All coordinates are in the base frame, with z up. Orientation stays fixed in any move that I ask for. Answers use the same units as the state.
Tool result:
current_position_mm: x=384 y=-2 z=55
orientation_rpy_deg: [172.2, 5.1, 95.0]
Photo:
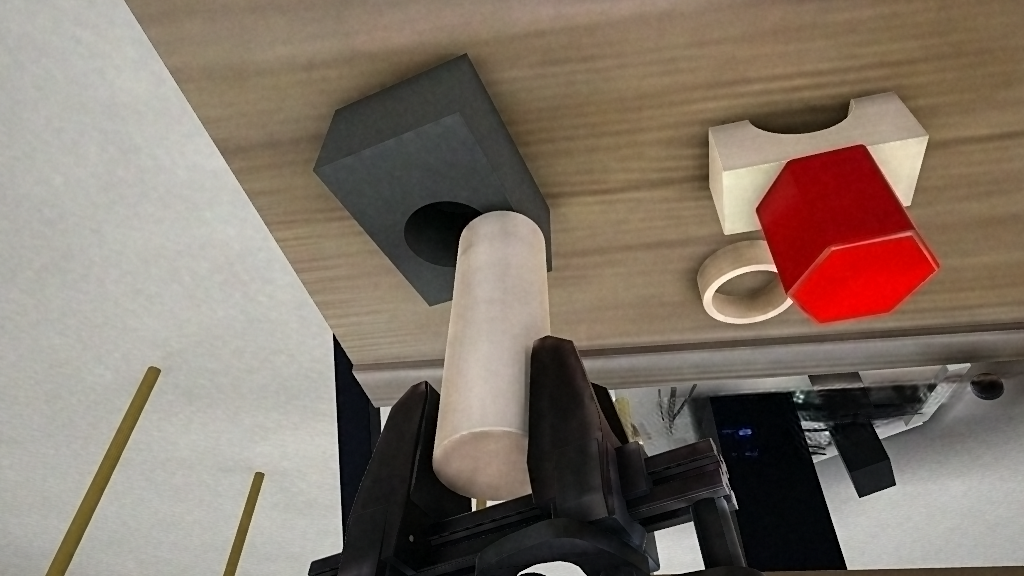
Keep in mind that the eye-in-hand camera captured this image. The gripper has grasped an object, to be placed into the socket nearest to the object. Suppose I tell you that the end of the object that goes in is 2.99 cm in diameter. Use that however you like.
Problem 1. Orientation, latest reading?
[172.2, 5.1, 95.0]
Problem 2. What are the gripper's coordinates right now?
x=384 y=-2 z=55
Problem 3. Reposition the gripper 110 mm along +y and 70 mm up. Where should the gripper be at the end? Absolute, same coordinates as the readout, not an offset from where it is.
x=384 y=108 z=125
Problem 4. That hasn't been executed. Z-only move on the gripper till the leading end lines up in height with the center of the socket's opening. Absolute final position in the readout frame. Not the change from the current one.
x=384 y=-2 z=52
